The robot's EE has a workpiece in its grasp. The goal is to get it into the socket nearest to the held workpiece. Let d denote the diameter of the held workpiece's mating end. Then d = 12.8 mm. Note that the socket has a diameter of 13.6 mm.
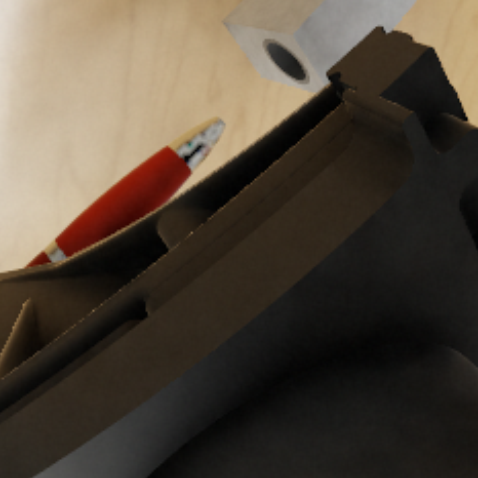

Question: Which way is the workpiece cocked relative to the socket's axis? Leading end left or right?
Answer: right
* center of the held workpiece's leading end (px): (221, 121)
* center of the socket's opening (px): (286, 62)
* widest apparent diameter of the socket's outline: 50 px
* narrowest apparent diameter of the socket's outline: 18 px
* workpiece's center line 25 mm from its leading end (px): (151, 184)
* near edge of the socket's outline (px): (292, 55)
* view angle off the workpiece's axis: 78°
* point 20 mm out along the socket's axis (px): (236, 114)
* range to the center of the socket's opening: 17.1 cm
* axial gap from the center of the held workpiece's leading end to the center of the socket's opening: 23.3 mm
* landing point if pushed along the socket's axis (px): (278, 61)
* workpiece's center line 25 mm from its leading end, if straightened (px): (155, 188)
